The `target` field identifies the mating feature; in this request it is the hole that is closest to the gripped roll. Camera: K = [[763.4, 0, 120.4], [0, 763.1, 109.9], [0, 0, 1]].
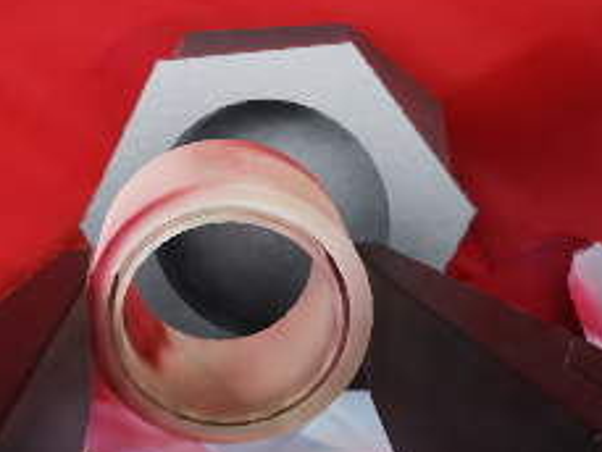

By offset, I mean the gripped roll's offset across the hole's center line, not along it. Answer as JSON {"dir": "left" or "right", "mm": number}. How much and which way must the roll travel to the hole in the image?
{"dir": "right", "mm": 6}
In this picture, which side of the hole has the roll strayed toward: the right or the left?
It has strayed toward the left.
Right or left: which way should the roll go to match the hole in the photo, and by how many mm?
Right, 6 mm
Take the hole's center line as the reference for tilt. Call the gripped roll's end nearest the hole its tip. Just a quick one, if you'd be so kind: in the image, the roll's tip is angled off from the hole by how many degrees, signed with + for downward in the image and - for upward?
-16°
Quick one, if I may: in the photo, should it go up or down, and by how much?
Up, 5 mm
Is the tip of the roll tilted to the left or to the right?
The tip is tilted to the left.
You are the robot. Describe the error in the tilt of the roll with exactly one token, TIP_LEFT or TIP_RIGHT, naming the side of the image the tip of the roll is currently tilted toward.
TIP_LEFT
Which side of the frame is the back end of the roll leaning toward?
Right
